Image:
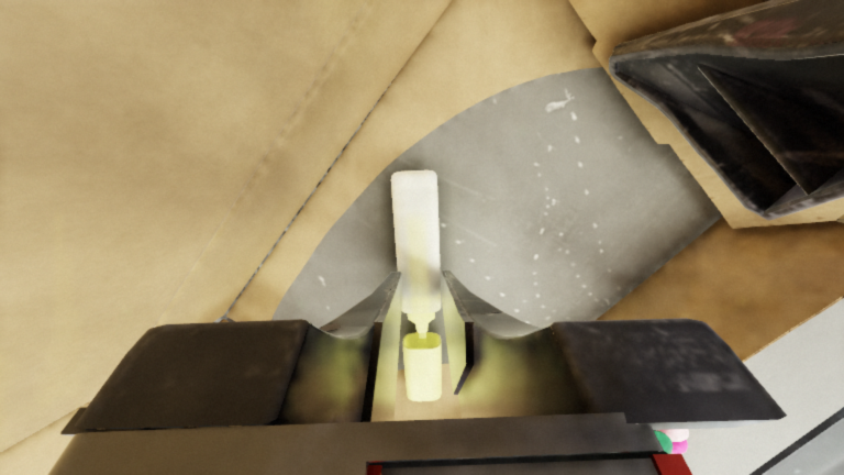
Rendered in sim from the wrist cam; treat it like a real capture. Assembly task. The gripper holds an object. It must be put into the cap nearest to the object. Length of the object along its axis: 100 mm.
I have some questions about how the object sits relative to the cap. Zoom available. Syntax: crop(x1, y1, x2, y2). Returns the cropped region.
crop(390, 280, 500, 390)
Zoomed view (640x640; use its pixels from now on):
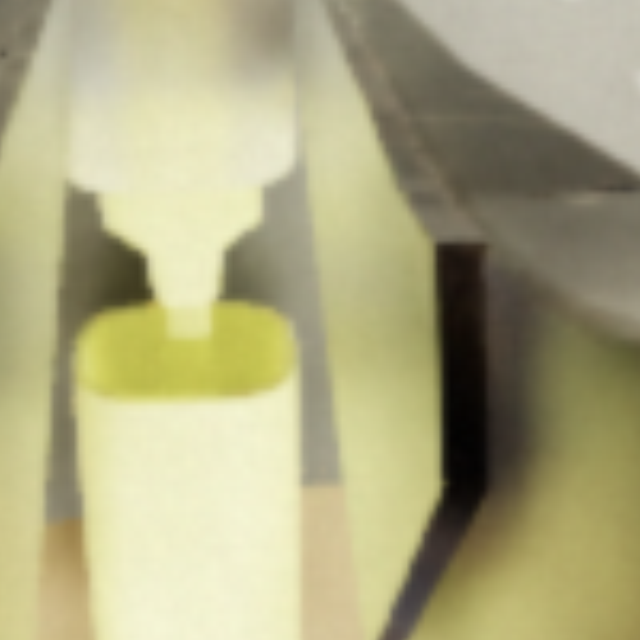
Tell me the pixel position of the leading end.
(188, 333)
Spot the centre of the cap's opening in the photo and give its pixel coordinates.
(184, 349)
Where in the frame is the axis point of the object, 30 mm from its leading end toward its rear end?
(175, 86)
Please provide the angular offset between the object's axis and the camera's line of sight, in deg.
50°
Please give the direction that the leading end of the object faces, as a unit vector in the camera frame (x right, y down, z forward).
[0.04, 0.94, 0.33]
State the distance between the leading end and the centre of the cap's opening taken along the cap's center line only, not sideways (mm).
2 mm
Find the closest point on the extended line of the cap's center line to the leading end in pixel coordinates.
(183, 334)
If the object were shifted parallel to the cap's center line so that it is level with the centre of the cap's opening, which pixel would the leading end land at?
(189, 349)
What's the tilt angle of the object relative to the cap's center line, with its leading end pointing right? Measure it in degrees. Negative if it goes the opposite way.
0
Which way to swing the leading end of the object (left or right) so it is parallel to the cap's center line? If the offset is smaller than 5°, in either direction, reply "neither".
neither
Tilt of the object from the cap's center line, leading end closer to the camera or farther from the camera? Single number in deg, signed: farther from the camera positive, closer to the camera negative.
2
